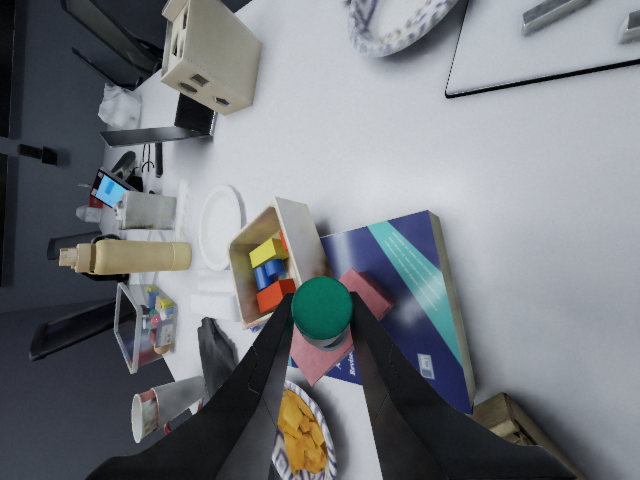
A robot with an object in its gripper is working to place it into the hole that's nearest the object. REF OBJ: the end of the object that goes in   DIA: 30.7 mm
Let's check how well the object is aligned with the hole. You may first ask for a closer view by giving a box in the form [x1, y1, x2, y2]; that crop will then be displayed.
[260, 270, 390, 400]
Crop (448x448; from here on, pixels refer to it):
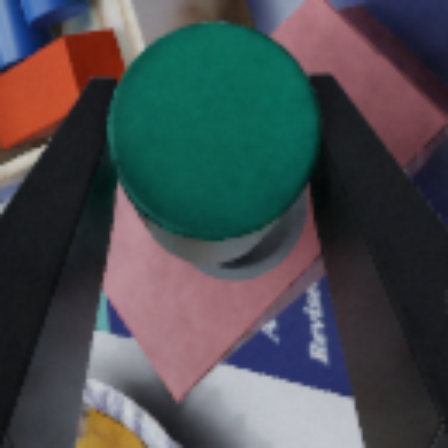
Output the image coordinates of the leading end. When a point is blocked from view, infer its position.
(208, 185)
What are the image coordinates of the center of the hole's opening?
(233, 195)
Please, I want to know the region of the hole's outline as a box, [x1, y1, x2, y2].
[170, 129, 297, 268]
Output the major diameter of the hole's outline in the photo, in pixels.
140
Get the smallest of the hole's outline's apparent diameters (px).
126
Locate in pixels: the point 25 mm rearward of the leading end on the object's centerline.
(208, 161)
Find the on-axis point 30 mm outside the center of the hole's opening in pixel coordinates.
(208, 193)
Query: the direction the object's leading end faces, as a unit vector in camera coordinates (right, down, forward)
[0.00, 0.53, 0.85]
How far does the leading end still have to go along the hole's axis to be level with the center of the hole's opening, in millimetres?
Unclear from nearly end-on: probably 19 to 38 mm. A look from the side would settle it.
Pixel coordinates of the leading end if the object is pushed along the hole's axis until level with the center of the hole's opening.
(230, 188)
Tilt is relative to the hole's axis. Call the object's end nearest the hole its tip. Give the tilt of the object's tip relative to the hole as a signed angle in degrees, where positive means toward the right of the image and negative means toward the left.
-11.6°
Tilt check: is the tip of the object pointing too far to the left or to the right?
left
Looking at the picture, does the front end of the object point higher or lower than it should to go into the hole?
lower
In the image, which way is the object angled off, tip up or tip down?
Tip down
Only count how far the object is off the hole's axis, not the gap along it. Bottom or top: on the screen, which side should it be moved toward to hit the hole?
bottom
